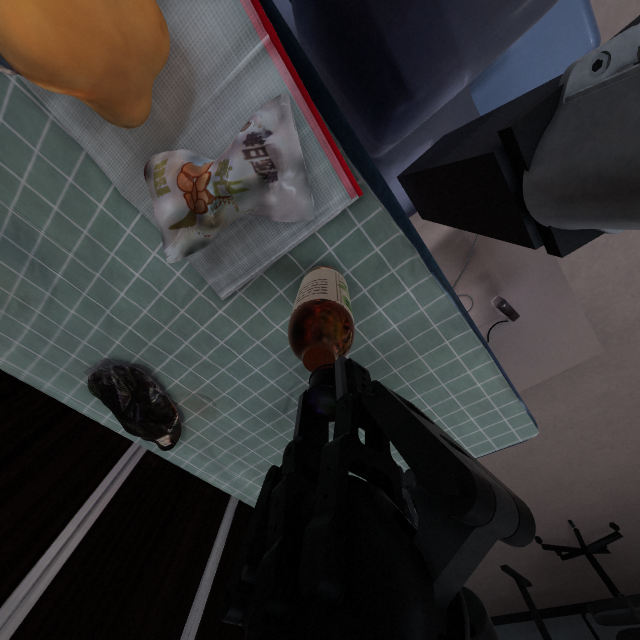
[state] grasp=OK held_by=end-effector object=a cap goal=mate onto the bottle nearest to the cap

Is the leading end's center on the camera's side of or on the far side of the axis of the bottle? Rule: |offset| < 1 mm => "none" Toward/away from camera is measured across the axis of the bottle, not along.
far side

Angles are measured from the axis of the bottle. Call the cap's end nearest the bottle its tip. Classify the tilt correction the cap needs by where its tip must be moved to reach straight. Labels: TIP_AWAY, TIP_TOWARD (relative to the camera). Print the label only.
TIP_TOWARD

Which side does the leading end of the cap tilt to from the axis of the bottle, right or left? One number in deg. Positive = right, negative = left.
+8
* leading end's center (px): (332, 383)
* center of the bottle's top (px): (319, 361)
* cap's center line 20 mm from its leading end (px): (328, 403)
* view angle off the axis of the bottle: 38°
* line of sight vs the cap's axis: 38°
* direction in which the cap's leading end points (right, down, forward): [0.18, -0.38, 0.91]
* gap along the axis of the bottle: 22.7 mm
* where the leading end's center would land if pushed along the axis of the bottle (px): (332, 363)
